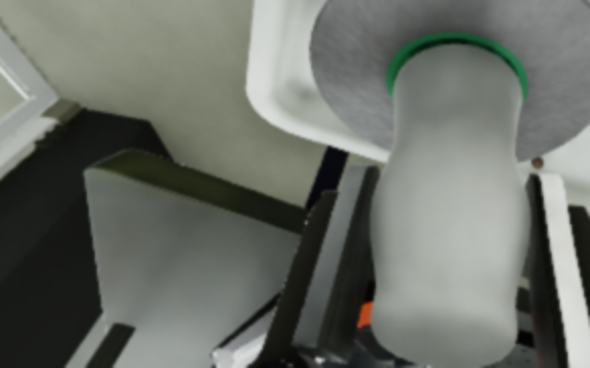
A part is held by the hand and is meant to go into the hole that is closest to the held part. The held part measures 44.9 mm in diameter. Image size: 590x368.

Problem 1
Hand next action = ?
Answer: Tilt the part's rear end 7° away from the camera, pivoting on its leading end. Move the part 0.7 mm left. Then slide it straight in.
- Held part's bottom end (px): [456, 97]
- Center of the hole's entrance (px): [455, 88]
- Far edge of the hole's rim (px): [452, 127]
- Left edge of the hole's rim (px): [392, 82]
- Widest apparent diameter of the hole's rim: 128 px
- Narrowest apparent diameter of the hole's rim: 89 px
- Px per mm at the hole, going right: 2.8
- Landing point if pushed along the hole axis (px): [457, 89]
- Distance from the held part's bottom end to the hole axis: 0.8 mm
